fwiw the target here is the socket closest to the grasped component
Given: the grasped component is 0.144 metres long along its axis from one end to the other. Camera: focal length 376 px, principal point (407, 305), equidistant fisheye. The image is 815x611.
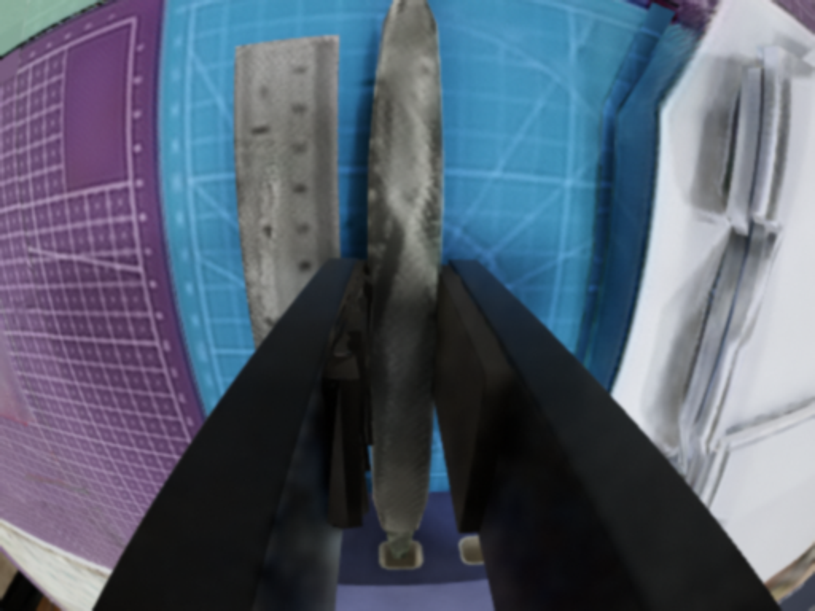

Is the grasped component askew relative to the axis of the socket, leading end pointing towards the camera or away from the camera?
Towards
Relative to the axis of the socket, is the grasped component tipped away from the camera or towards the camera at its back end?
Away
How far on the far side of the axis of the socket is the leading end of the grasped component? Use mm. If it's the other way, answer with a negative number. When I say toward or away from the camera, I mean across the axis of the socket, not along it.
-5
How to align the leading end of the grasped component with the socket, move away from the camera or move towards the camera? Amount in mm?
Away, 5 mm
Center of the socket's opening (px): (400, 554)
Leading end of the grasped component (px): (399, 558)
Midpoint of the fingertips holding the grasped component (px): (401, 322)
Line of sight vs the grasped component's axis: 37°
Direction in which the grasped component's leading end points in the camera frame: [-0.02, 0.97, 0.25]
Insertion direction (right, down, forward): [-0.01, 0.93, 0.37]
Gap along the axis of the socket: 5 mm
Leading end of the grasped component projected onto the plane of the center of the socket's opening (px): (399, 566)
